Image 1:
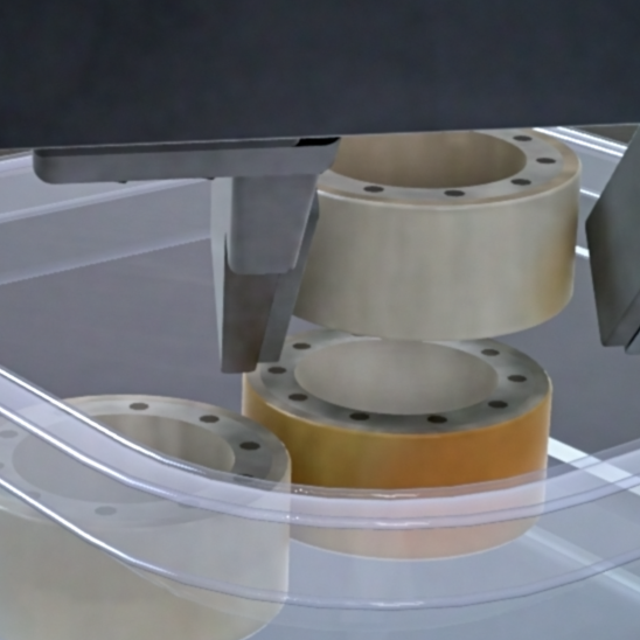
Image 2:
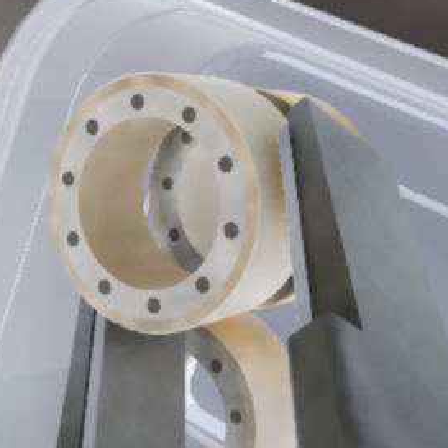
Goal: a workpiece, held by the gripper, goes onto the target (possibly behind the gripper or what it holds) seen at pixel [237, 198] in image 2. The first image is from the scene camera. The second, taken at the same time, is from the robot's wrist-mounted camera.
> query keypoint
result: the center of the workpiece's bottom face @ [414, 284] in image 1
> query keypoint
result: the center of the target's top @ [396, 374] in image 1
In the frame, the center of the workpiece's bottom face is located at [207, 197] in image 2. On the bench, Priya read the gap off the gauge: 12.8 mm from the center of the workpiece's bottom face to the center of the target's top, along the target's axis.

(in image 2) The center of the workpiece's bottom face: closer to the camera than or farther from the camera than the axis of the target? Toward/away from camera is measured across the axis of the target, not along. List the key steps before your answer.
Image 2: leading end at [207, 197], target at [237, 198]
Image 1: leading end at [414, 284], target at [396, 374]
Let g be the gap along the axis, d the offset away from image 2's camera, and s the offset downward in image 2
s ≈ -0.5 mm
In image 2 it looks 5.2 mm out along the axis: 0.52 g + 0.85 d = 5.2
In image 1 it looks 11.9 mm out along the axis: 0.93 g + 0.13 d - 0.34 s = 11.9
Solving: g = 12.9 mm, d = -1.7 mm
Answer: closer
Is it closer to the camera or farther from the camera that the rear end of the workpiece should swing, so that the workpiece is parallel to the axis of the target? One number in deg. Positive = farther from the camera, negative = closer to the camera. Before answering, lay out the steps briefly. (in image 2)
If it were straight, the workpiece would be seen about 33° from end-on
It's seen about 33° from end-on
Its rear end leans 33 - 33 = 0°
Answer: 0
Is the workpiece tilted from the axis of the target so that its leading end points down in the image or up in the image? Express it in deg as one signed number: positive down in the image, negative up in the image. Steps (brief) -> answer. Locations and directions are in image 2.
Leading end at [207, 197]
10 mm back along its center line: [174, 200]
If it were straight, that would be at [173, 199]
The difference has a component of 1.3 px down in the image
At about 6.15 px/mm, that's 1.3 / 6.15 = 0.2 mm
Its rear end leans asin(0.2 / 10) = 1° that way, so its leading end points up in the image
Answer: -1
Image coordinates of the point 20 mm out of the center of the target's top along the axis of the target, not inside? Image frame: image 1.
[402, 231]
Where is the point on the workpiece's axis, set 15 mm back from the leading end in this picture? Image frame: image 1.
[419, 175]
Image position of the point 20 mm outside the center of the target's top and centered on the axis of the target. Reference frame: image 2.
[174, 202]
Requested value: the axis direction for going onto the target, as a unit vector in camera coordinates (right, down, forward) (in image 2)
[0.51, 0.00, 0.86]
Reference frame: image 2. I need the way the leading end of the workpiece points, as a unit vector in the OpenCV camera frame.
[0.50, -0.02, 0.87]
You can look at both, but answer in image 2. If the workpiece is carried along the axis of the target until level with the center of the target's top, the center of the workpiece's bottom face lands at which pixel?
[245, 194]
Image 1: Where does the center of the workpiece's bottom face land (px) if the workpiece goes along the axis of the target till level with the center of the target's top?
[410, 375]
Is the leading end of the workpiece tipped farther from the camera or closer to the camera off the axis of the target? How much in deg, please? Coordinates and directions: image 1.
farther, 1 degree
